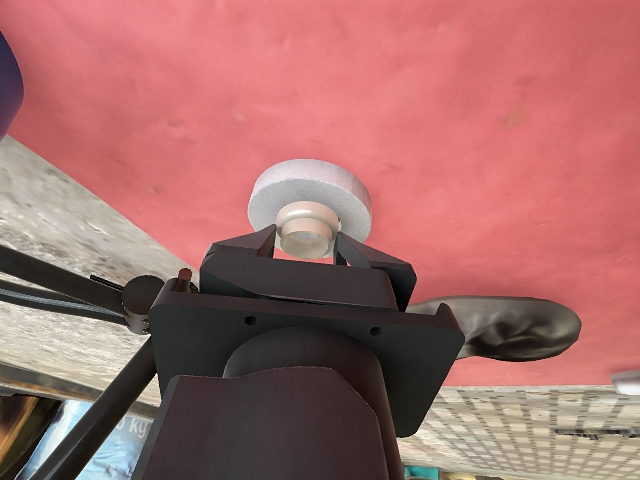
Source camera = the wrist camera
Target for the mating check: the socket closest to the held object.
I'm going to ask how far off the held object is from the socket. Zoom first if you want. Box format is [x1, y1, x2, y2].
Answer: [250, 130, 370, 250]
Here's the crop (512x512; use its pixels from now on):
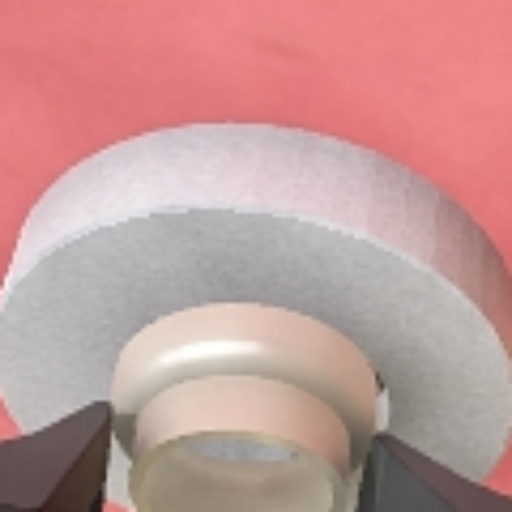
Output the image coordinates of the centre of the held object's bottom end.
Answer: (245, 391)
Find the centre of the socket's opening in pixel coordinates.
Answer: (250, 401)
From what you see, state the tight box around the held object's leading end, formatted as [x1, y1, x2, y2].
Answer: [114, 303, 377, 467]
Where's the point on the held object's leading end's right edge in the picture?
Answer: (376, 407)
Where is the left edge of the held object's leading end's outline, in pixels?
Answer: (113, 376)
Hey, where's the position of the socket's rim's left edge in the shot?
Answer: (113, 377)
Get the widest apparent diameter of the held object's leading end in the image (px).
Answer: 264
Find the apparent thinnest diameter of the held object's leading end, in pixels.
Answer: 163
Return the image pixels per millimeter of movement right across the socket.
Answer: 6.5
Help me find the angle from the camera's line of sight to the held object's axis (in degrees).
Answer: 52
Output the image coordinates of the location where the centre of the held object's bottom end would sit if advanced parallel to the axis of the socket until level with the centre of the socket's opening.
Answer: (253, 346)
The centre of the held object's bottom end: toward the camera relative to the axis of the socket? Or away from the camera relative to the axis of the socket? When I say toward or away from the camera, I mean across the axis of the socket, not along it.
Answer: Toward
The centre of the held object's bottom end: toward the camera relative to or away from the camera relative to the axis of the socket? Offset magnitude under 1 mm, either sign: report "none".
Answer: Toward
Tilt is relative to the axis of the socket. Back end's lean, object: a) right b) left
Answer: a
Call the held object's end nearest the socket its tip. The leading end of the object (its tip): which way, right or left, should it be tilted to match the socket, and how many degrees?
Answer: Right, 4°
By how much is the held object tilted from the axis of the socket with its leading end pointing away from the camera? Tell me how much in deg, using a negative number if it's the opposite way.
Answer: 0
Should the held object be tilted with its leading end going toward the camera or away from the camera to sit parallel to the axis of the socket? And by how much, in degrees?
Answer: 0°
